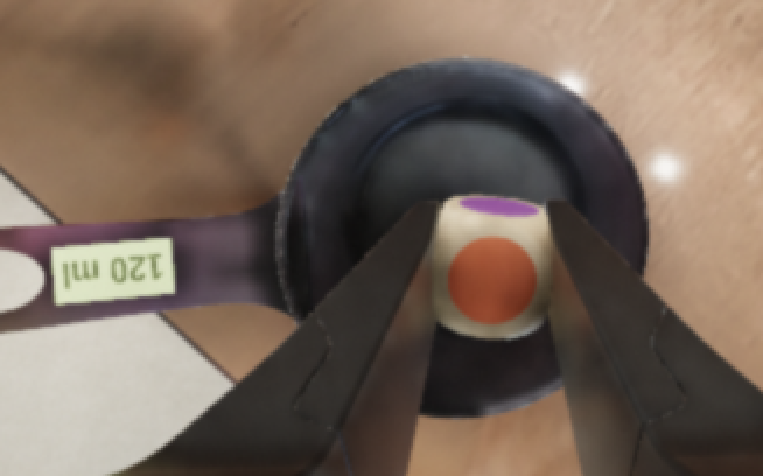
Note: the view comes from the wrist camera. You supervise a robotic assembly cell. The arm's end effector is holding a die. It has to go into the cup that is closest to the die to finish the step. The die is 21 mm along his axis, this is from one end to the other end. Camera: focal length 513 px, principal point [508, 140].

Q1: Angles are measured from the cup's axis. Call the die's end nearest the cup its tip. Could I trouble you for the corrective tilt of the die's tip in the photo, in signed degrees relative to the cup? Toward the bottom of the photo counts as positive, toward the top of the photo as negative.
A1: +4.5°
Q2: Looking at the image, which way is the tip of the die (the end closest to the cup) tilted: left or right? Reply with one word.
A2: right
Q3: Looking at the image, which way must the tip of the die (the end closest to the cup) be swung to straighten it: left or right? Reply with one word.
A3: left
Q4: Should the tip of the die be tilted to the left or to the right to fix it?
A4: The tip should be tilted to the left.
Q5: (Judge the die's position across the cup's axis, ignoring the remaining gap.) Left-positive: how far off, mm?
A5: -4.9 mm
